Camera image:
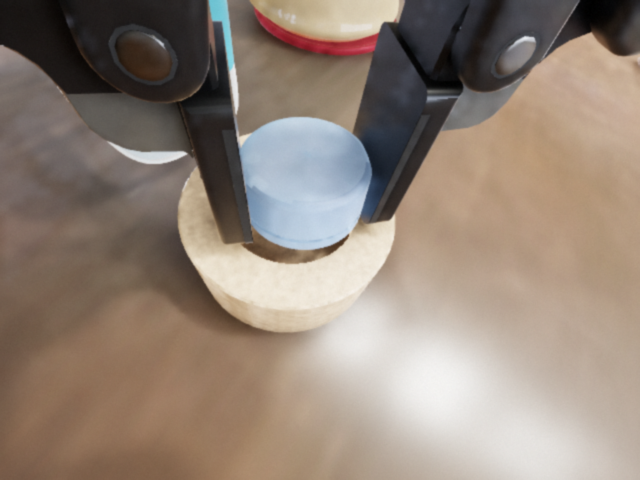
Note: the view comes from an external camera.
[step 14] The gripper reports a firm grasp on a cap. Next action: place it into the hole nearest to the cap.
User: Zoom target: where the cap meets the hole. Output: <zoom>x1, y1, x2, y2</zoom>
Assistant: <zoom>160, 120, 420, 380</zoom>
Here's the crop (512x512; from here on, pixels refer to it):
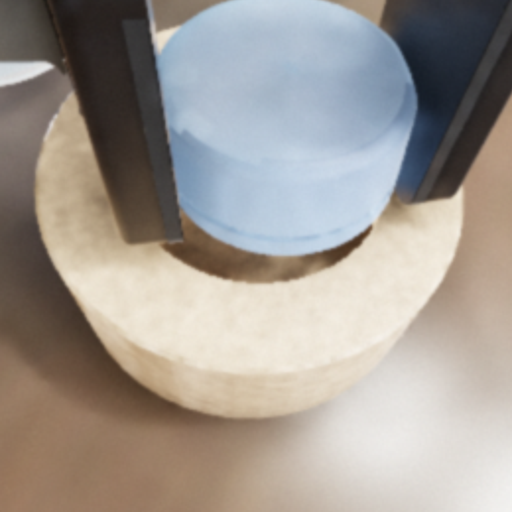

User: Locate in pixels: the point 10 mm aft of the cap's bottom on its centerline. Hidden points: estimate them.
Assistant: (286, 106)

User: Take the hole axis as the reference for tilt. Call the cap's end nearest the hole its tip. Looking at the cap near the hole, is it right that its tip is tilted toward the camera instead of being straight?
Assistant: Yes

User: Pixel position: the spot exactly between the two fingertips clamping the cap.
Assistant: (282, 162)

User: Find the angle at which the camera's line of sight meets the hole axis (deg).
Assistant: 36

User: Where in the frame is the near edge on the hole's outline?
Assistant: (246, 282)

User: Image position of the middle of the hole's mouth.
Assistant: (259, 163)

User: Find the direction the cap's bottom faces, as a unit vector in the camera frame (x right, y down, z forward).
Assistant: [-0.09, 0.54, 0.83]

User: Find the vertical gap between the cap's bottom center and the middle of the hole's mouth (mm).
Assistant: 2.2

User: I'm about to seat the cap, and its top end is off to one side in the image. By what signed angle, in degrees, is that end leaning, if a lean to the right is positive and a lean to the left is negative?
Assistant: -2°

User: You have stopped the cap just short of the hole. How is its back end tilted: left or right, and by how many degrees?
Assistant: Left, 2°

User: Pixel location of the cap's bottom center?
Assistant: (282, 160)

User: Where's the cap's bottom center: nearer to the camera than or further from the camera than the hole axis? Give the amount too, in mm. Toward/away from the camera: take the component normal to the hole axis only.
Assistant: 0.7 mm nearer

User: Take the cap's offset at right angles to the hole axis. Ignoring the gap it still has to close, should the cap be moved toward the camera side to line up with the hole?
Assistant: No

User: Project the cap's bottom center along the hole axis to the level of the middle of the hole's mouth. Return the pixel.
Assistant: (281, 169)
